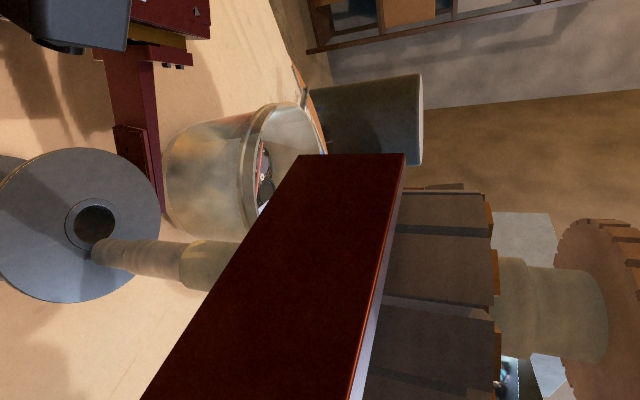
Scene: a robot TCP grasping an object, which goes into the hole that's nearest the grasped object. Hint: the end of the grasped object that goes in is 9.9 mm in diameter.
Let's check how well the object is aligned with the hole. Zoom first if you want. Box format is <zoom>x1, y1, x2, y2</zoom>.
<zoom>20, 190, 170, 340</zoom>
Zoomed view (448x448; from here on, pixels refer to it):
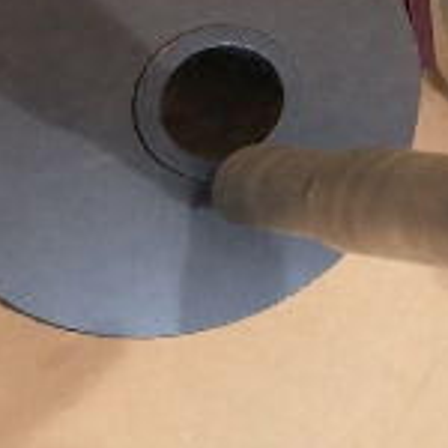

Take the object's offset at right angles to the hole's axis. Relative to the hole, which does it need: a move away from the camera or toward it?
toward

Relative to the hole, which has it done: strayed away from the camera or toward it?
away

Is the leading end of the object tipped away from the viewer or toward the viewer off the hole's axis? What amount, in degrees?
1° away

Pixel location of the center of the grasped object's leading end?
[251, 184]

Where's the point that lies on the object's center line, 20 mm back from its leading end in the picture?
[365, 199]

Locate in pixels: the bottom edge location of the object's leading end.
[242, 225]

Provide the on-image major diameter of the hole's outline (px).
125

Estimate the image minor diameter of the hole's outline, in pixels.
110

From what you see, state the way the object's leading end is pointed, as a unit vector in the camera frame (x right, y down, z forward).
[-0.92, -0.02, 0.38]

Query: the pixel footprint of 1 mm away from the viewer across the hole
8.8

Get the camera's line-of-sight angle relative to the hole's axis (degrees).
31

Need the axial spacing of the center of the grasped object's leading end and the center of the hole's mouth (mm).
3

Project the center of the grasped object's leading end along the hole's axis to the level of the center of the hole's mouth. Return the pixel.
[236, 182]
